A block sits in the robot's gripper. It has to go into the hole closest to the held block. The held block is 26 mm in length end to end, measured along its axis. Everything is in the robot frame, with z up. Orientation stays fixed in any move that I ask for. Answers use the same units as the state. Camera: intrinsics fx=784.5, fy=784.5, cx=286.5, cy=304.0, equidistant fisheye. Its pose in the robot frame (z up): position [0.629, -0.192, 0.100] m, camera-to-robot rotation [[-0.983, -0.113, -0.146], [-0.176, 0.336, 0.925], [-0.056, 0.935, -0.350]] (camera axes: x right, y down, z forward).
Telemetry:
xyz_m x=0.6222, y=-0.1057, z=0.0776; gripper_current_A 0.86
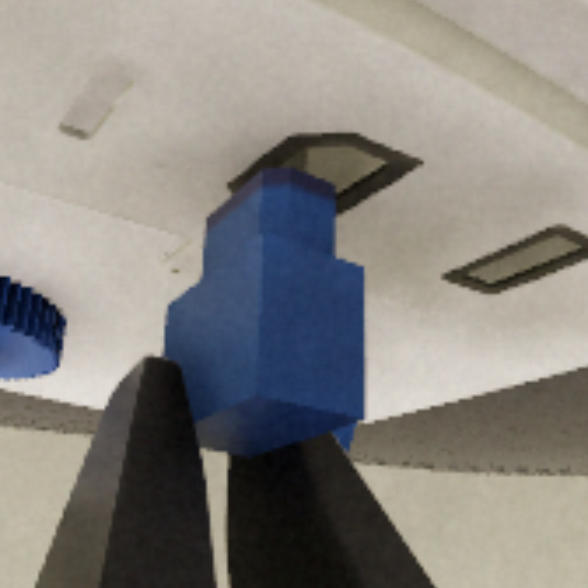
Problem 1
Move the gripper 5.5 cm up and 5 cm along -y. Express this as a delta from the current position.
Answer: x=0.0000, y=-0.0500, z=0.0550
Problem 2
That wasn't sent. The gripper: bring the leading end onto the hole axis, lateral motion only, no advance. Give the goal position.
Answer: x=0.6164, y=-0.1039, z=0.0776
